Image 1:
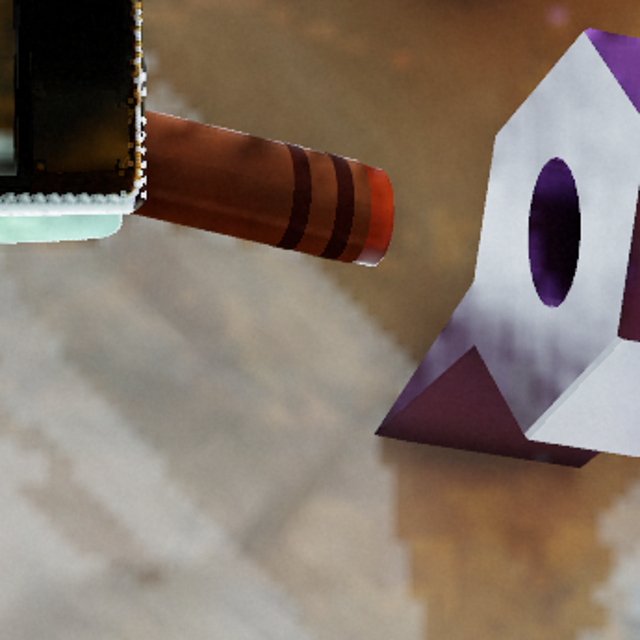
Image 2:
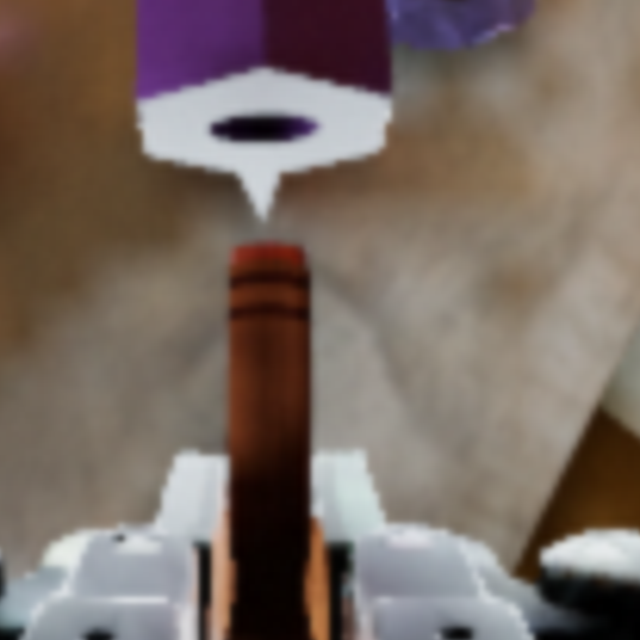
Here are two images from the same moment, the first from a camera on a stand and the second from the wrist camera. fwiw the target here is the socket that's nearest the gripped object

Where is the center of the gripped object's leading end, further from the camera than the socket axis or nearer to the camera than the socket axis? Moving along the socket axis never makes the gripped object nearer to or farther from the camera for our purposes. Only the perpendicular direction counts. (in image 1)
Further

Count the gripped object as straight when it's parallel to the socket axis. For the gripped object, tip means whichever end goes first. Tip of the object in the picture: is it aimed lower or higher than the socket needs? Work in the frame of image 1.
lower

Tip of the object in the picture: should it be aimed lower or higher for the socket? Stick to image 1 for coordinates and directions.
higher

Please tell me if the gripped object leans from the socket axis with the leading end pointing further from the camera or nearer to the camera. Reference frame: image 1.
Further
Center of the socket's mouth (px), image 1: (553, 232)
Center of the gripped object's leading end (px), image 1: (380, 218)
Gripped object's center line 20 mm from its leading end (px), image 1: (207, 177)
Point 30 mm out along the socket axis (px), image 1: (293, 184)
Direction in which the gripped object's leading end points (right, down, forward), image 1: [0.87, 0.21, 0.45]
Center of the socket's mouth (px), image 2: (264, 128)
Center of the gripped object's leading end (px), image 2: (268, 248)
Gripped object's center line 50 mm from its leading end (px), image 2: (269, 578)
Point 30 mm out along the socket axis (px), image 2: (268, 315)
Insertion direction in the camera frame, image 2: [-0.02, -0.92, 0.40]
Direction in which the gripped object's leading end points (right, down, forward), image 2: [0.00, -0.89, 0.46]
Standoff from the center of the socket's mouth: 18.9 mm
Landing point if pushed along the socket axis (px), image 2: (266, 135)
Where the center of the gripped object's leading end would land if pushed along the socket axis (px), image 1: (542, 247)
